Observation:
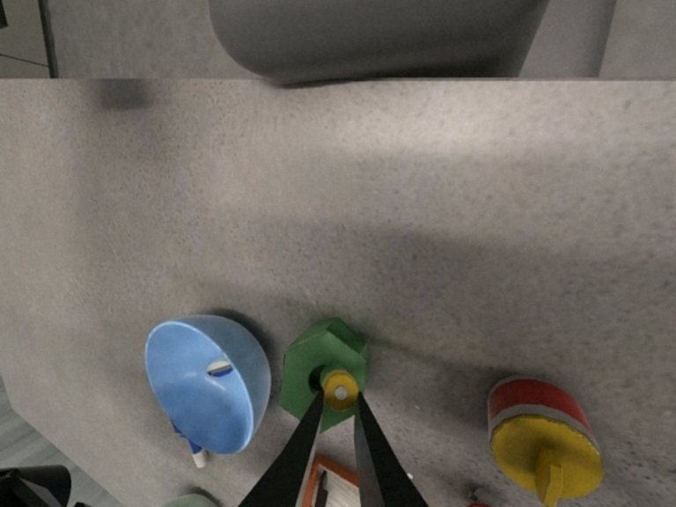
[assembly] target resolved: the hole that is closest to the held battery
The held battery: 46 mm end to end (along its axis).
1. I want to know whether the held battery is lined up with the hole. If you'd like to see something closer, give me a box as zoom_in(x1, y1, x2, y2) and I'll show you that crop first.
zoom_in(290, 340, 390, 440)
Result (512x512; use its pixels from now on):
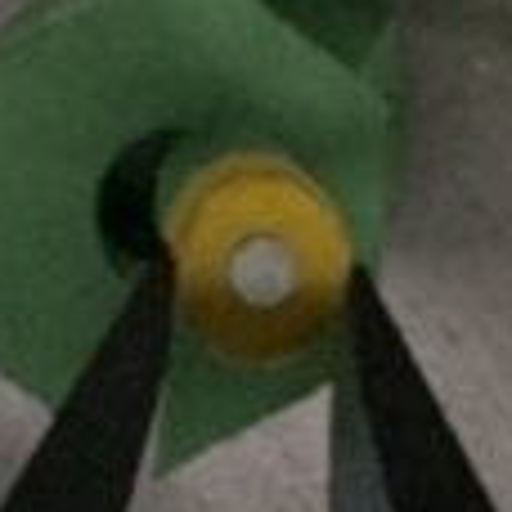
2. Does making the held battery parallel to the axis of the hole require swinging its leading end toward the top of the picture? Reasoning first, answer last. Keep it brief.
Leading end at [224, 193]
30 mm back along its center line: [247, 239]
If it were straight, that would be at [259, 252]
The difference has a component of 13.8 px toward the top of the picture
At about 10.78 px/mm, that's 13.8 / 10.78 = 1.3 mm
Its rear end leans asin(1.3 / 30) = 2° that way, so its leading end points toward the bottom of the picture
Answer: yes
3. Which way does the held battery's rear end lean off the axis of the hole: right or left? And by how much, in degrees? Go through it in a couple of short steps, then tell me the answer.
Leading end at [224, 193]
30 mm back along its center line: [247, 239]
If it were straight, that would be at [259, 252]
The difference has a component of 11.6 px left
At about 9.92 px/mm, that's 11.6 / 9.92 = 1.2 mm
Its rear end leans asin(1.2 / 30) = 2° that way, so its leading end points right
Answer: left, 2°
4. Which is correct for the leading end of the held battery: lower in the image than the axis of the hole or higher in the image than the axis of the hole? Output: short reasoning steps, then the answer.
Leading end at [224, 193], hole at [174, 211]
Gap along the axis ≈ 4.9 mm
Pushed straight in, it lands at [219, 186]
Its miss has a component of 23.9 px toward the top of the picture
Scale that way ≈ 8.76 px/mm
Offset = 23.9 / 8.76 = 2.7 mm
Answer: higher
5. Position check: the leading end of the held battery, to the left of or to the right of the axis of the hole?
right
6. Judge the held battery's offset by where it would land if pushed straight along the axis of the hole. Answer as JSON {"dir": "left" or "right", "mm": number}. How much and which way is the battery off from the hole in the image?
{"dir": "right", "mm": 5.5}
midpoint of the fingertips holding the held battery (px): [258, 274]
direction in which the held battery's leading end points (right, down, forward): [-0.09, 0.26, 0.96]
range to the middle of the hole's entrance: 19.7 cm
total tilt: 3°
